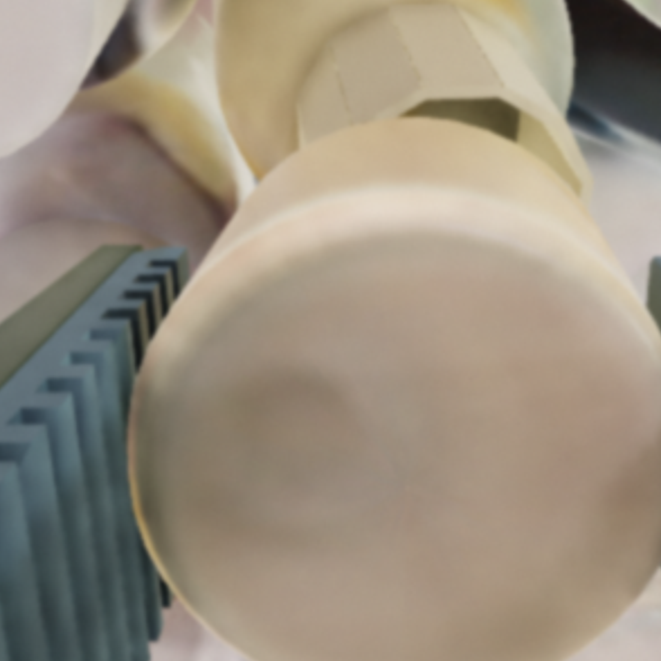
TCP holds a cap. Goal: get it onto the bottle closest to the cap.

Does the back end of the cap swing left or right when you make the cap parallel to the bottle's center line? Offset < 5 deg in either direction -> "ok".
ok
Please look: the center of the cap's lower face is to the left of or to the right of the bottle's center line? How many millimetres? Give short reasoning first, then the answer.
Leading end at [413, 322], bottle at [454, 221]
Gap along the axis ≈ 22.4 mm
Pushed straight on, it lands at [381, 212]
Its miss has a component of 66.0 px left
Scale that way ≈ 8.55 px/mm
Offset = 66.0 / 8.55 = 7.7 mm
Answer: left, 7.7 mm
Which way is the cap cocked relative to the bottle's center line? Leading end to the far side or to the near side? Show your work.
Leading end at [413, 322]
30 mm back along its center line: [416, 470]
If it were straight, that would be at [479, 556]
The difference has a component of 86.2 px to the near side
At about 9.66 px/mm, that's 86.2 / 9.66 = 8.9 mm
Its back end leans asin(8.9 / 30) = 17° that way, so its leading end points to the far side
Answer: far side
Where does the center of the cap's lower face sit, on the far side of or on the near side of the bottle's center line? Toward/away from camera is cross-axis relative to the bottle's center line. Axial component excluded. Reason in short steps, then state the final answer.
Leading end at [413, 322], bottle at [454, 221]
Gap along the axis ≈ 22.4 mm
Pushed straight on, it lands at [381, 212]
Its miss has a component of 32.3 px to the near side
Scale that way ≈ 7.41 px/mm
Offset = 32.3 / 7.41 = 4.4 mm
Answer: near side
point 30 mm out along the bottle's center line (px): [517, 377]
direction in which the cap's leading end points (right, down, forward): [-0.01, -0.36, 0.93]
